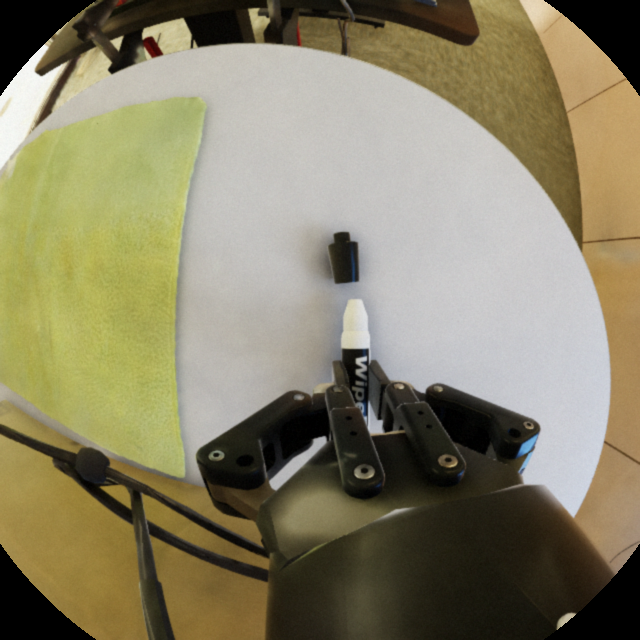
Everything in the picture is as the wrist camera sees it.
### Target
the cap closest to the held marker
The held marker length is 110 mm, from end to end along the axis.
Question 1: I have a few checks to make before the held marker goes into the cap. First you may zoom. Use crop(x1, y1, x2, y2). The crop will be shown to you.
crop(290, 250, 420, 380)
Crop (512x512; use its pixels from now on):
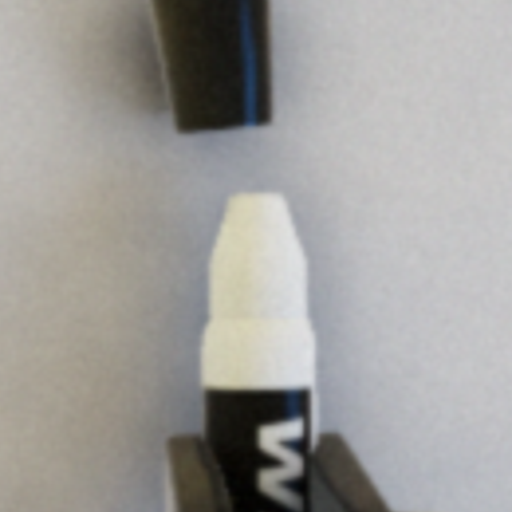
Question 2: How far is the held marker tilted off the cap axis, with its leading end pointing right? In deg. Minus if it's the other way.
5
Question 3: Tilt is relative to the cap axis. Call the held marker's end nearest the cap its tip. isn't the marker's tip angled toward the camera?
no
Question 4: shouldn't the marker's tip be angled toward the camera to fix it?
yes
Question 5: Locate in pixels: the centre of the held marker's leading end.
(256, 196)
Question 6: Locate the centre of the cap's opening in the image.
(224, 126)
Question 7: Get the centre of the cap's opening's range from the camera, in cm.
16.4 cm
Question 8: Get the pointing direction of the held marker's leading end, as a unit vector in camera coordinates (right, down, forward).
[-0.01, -1.00, 0.02]
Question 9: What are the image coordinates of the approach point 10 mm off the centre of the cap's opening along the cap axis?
(230, 190)
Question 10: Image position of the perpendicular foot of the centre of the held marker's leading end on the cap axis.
(231, 198)
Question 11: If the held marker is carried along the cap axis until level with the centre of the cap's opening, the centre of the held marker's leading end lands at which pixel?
(249, 124)
